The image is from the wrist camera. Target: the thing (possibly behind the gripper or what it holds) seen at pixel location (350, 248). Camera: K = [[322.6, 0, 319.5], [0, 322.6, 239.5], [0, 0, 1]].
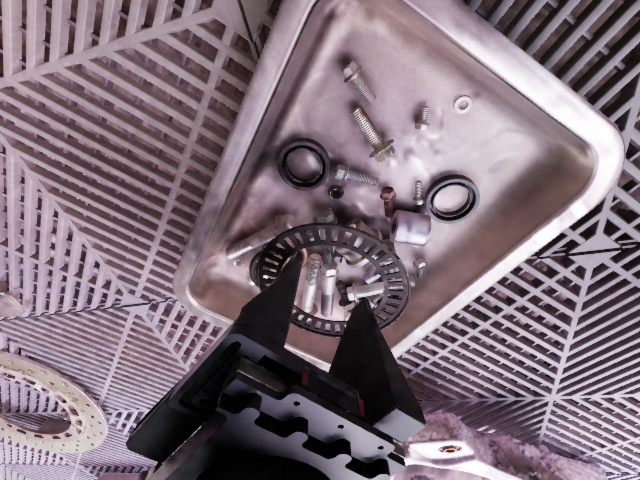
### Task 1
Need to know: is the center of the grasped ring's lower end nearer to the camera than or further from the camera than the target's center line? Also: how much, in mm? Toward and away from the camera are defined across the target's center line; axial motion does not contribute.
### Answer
12.1 mm further
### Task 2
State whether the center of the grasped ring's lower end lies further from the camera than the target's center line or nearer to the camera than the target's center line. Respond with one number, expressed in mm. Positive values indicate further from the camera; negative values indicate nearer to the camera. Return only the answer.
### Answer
12.1
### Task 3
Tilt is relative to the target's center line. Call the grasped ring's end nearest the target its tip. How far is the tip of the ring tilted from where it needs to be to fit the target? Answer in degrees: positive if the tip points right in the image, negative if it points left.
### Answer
+4°
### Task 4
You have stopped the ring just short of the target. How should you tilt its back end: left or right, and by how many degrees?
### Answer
Right, 4°
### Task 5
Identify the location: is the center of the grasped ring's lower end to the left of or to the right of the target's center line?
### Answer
Left
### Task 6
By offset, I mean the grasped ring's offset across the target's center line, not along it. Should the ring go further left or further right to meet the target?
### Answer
right
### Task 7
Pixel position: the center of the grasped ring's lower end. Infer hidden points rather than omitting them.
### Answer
(331, 285)
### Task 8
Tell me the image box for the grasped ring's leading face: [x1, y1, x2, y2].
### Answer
[257, 221, 409, 334]
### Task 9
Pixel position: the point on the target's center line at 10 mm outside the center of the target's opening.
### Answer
(350, 258)
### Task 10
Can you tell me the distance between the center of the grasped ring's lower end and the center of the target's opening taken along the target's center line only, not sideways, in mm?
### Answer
23.2
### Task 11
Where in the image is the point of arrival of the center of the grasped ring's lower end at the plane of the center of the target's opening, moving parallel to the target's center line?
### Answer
(333, 261)
